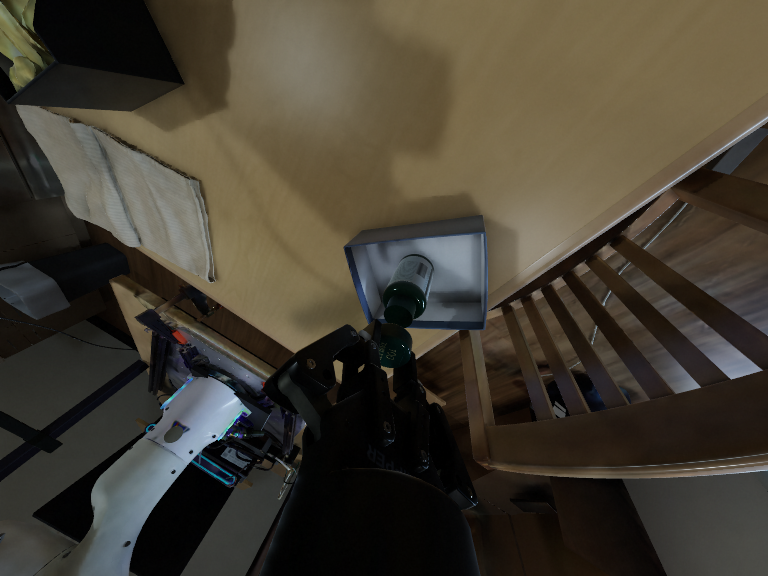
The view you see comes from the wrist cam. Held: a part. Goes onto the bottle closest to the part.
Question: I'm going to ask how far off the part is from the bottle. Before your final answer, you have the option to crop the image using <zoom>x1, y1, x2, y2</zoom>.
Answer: <zoom>350, 280, 450, 380</zoom>
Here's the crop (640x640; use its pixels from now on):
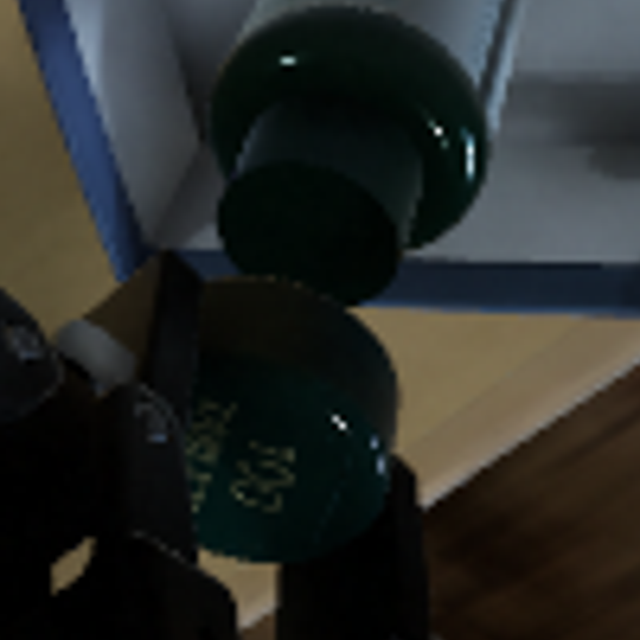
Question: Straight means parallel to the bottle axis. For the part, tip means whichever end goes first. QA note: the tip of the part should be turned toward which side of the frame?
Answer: Right
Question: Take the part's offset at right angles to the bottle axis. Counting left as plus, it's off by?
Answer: -1.8 mm
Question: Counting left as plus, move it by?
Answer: 1.8 mm
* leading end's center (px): (266, 378)
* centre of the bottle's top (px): (306, 238)
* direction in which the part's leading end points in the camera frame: [0.22, -0.51, 0.83]
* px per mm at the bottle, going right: 6.2
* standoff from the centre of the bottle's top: 30.3 mm
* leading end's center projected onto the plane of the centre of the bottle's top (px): (316, 244)
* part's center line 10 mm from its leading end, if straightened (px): (246, 429)
